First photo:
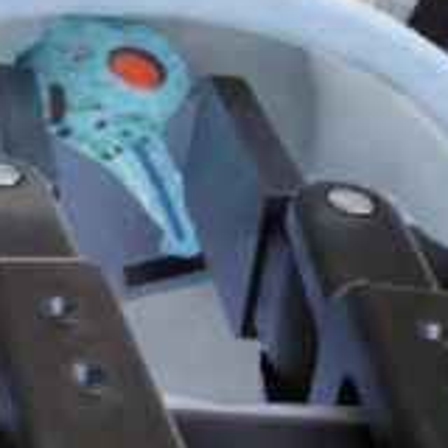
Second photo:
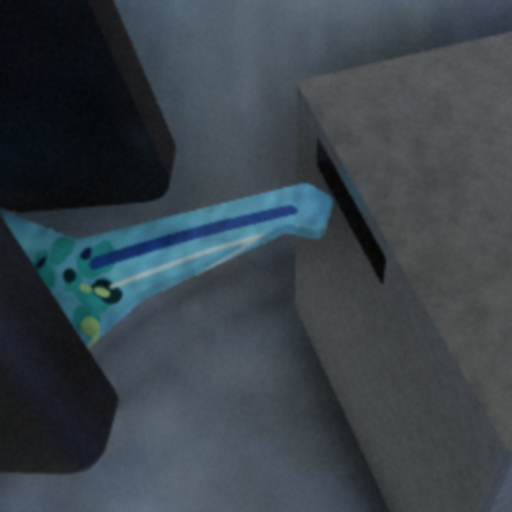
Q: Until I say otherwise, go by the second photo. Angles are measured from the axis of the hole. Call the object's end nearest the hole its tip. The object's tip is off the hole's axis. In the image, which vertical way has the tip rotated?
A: Up
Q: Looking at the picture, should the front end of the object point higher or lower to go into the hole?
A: lower
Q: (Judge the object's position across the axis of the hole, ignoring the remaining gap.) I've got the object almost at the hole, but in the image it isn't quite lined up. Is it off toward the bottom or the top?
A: top
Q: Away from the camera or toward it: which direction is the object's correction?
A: Toward the camera.
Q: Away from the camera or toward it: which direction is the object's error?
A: Away from the camera.
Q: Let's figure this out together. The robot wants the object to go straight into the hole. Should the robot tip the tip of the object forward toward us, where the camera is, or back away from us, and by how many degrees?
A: Forward toward us, 7 degrees.
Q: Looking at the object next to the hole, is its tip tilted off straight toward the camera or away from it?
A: Its tip is tilted off away from the camera.
